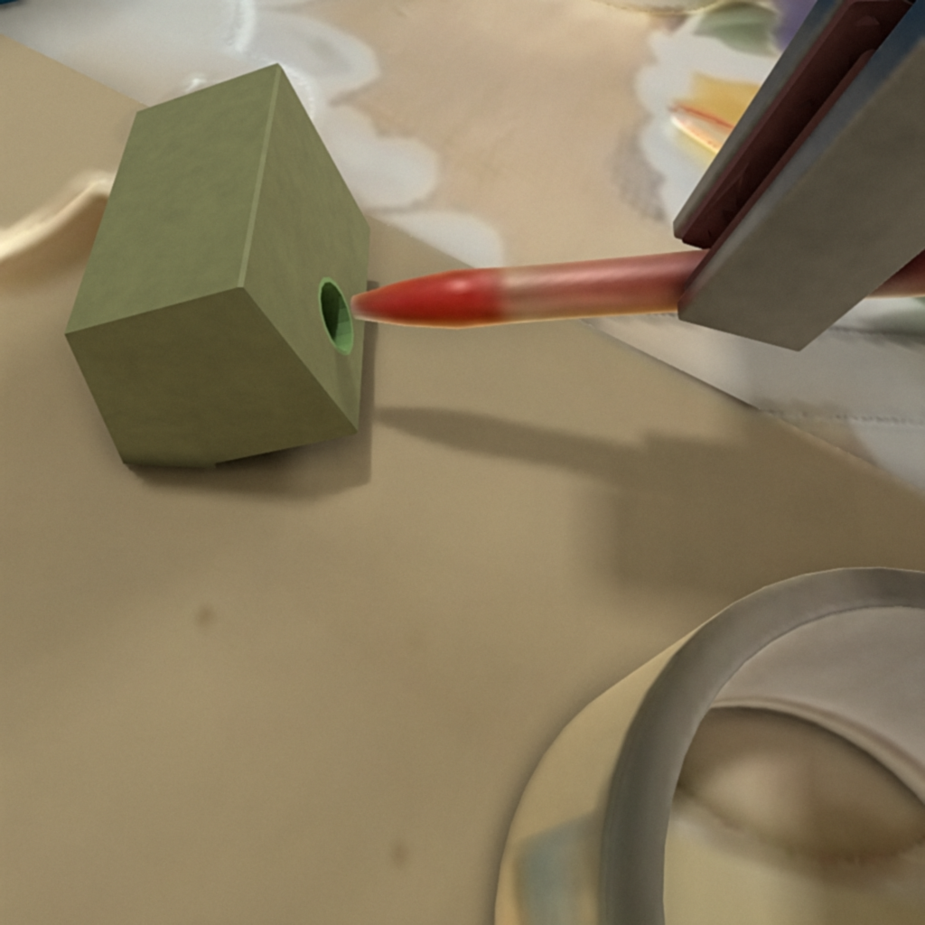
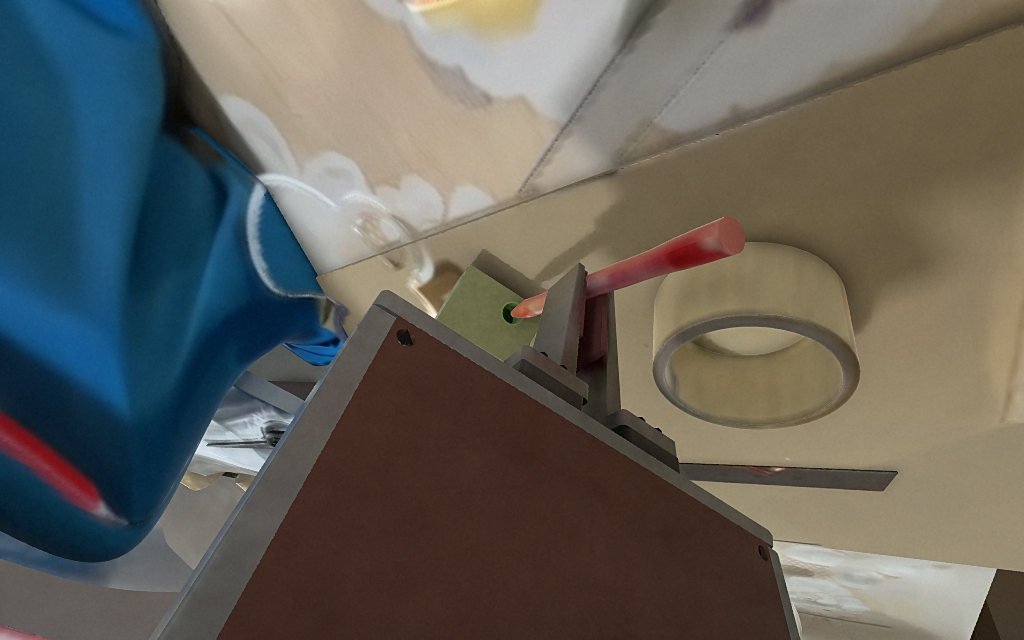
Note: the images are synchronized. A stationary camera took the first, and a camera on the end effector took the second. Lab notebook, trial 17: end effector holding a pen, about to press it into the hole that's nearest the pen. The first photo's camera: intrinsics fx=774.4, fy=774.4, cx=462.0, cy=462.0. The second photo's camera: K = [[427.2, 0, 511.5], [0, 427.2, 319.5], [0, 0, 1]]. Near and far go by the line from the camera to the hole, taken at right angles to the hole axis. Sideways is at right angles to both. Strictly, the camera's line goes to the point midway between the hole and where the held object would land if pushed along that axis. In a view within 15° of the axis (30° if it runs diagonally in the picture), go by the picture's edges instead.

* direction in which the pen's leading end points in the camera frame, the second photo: [-0.44, 0.15, 0.89]
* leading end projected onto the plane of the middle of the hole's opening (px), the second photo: [511, 314]
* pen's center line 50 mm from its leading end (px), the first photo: [625, 285]
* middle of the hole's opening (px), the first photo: [336, 316]
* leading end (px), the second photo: [513, 313]

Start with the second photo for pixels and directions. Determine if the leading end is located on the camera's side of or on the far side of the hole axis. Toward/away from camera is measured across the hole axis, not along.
camera's side

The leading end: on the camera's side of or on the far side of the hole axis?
camera's side
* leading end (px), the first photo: [354, 307]
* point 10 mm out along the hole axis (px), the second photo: [517, 310]
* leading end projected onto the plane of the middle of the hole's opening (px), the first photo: [334, 312]

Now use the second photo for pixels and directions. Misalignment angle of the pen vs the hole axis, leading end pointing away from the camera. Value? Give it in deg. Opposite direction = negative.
-8
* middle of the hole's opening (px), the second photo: [512, 313]
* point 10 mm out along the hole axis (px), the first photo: [385, 304]
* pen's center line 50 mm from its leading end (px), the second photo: [557, 297]
